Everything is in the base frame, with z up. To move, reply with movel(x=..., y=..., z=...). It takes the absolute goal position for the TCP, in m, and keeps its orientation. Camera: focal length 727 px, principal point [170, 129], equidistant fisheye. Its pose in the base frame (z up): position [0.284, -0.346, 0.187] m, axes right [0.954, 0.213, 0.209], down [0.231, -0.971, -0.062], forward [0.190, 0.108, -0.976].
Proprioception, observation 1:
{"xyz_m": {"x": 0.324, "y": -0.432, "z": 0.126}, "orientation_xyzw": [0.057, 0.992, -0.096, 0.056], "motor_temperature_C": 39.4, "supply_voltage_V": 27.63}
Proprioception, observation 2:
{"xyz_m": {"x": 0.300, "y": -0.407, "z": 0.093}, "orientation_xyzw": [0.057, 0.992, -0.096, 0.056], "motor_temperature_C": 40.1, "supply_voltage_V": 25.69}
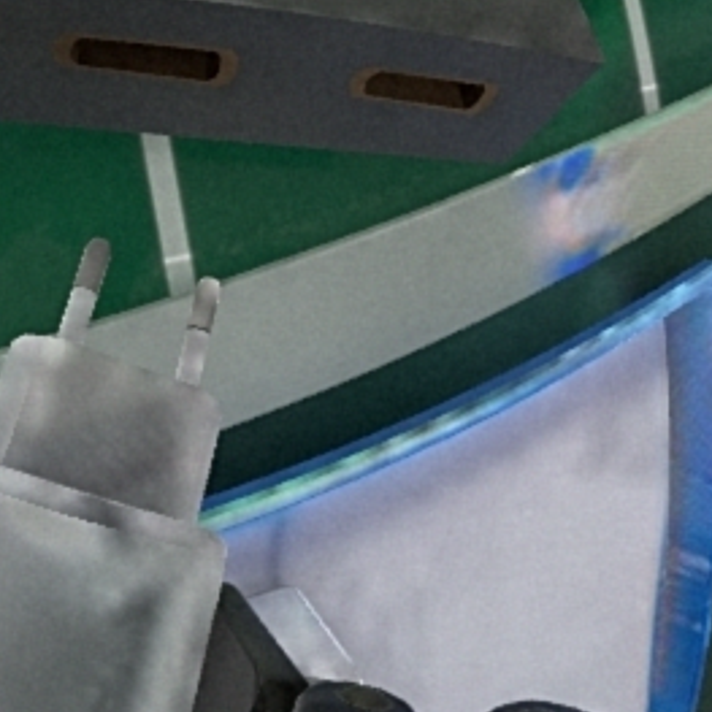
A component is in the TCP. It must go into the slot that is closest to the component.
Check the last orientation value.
[0.057, 0.992, -0.096, 0.056]
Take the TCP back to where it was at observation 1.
movel(x=0.324, y=-0.432, z=0.126)
